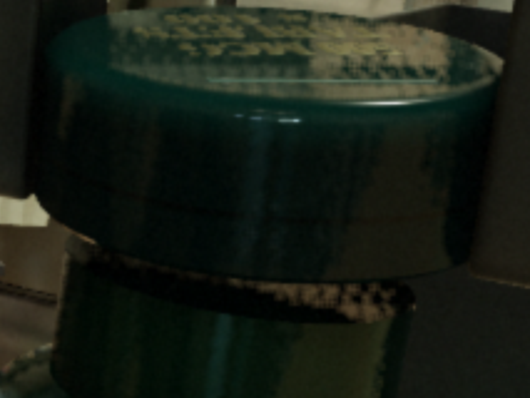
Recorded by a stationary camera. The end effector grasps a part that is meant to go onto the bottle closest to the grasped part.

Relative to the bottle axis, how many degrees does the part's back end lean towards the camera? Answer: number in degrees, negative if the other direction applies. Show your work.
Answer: Lower end at (260, 205)
10 mm back along its center line: (271, 95)
If it were straight, that would be at (279, 94)
The difference has a component of 1.6 px closer to the camera
At about 1.68 px/mm, that's 1.6 / 1.68 = 1.0 mm
Its back end leans asin(1.0 / 10) = 6° that way, so its lower end points farther from the camera
Final answer: 6
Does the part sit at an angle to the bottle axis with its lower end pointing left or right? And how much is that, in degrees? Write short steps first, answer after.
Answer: Lower end at (260, 205)
10 mm back along its center line: (271, 95)
If it were straight, that would be at (279, 94)
The difference has a component of 7.9 px left
At about 11.89 px/mm, that's 7.9 / 11.89 = 0.7 mm
Its back end leans asin(0.7 / 10) = 4° that way, so its lower end points right
Final answer: 4° right
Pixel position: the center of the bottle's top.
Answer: (238, 267)
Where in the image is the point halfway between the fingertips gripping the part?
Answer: (256, 216)
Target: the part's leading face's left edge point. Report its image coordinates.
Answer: (36, 184)
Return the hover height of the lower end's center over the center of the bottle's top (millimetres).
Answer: 5.5
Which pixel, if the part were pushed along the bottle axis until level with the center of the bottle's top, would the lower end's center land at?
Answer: (250, 265)
